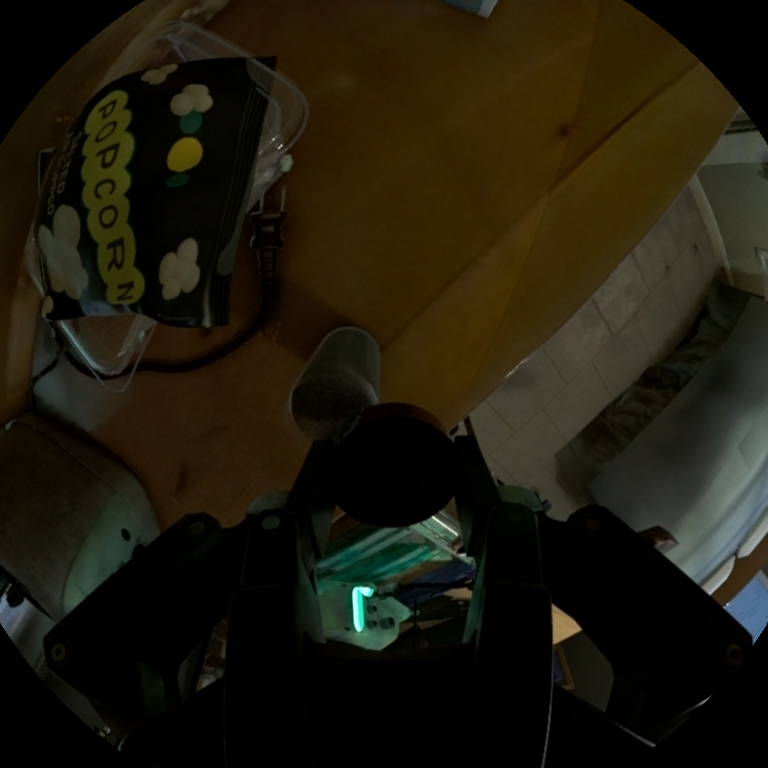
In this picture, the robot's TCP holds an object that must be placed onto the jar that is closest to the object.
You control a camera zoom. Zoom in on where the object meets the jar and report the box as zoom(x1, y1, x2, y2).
zoom(250, 290, 570, 610)
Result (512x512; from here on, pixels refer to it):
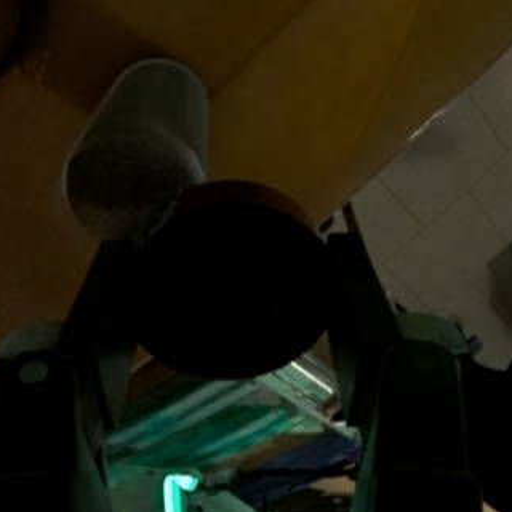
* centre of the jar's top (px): (131, 195)
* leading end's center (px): (227, 271)
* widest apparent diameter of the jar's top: 133 px
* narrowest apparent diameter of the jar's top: 115 px
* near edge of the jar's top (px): (136, 133)
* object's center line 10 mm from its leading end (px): (230, 296)
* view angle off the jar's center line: 29°
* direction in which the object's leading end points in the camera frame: [-0.04, -0.31, 0.95]
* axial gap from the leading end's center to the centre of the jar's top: 29.1 mm
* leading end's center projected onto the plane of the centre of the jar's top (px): (224, 208)

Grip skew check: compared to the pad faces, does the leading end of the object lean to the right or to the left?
left

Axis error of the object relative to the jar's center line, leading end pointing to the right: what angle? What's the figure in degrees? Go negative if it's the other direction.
-1

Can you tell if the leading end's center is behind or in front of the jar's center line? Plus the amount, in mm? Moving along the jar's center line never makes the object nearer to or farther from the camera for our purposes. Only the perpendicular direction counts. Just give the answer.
0.3 mm behind

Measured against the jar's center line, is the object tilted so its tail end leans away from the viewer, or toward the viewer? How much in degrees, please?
4° toward

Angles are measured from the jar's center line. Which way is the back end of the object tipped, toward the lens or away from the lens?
Toward the lens
